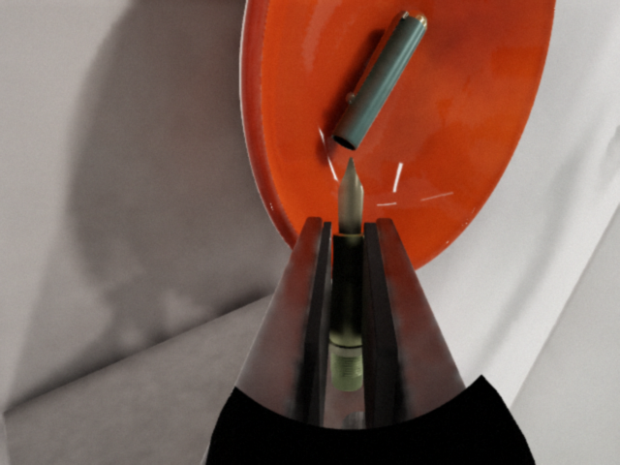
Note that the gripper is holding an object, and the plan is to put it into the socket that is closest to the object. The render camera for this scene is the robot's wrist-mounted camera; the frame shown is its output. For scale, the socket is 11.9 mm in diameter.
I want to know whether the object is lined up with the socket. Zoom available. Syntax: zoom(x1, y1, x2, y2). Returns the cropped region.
zoom(140, 115, 490, 465)
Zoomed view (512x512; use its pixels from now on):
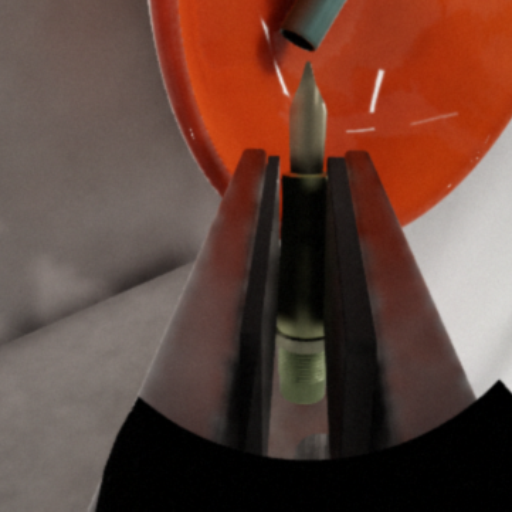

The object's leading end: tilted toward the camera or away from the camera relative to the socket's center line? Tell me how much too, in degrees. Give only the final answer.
toward, 20°

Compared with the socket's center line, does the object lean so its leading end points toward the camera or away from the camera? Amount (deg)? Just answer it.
toward, 20°

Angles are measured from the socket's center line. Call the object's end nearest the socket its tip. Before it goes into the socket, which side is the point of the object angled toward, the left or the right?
It's angled toward the right.

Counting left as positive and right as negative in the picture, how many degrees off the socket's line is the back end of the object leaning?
3°

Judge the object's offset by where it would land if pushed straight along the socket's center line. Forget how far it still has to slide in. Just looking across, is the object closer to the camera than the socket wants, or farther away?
closer

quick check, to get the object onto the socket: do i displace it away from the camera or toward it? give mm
away from the camera, 3 mm

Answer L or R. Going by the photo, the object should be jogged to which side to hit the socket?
R

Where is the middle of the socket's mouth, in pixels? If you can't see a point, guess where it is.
[323, 458]

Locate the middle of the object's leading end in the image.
[302, 393]

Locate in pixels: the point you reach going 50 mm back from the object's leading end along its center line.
[307, 123]

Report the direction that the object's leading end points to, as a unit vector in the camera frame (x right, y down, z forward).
[-0.01, 0.99, 0.14]

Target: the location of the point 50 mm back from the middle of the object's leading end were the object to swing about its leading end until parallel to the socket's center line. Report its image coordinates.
[316, 150]

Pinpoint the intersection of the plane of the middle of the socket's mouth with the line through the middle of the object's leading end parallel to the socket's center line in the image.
[298, 467]

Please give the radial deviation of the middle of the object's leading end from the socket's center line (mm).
6 mm
